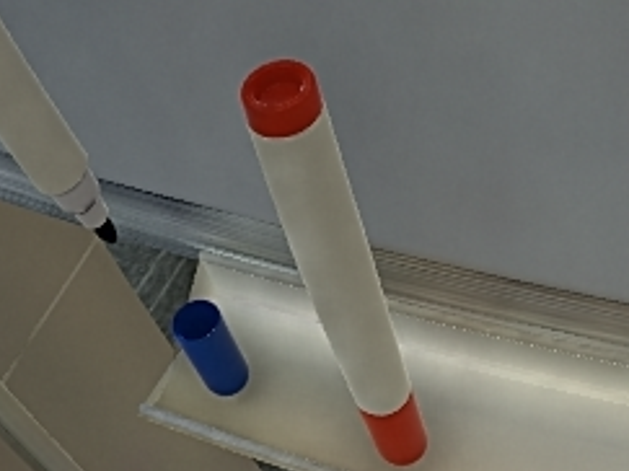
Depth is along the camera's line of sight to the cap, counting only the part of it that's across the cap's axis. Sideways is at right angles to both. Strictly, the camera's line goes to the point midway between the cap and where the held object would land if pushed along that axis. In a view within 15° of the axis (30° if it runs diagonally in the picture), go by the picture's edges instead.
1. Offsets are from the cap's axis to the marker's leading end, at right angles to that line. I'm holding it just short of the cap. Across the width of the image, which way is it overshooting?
To the left.

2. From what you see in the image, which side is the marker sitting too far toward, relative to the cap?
The left

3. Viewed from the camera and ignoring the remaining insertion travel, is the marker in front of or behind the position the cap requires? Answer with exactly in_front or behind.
behind

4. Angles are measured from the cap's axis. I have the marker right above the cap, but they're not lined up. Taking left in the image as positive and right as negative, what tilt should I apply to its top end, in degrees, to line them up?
-5°
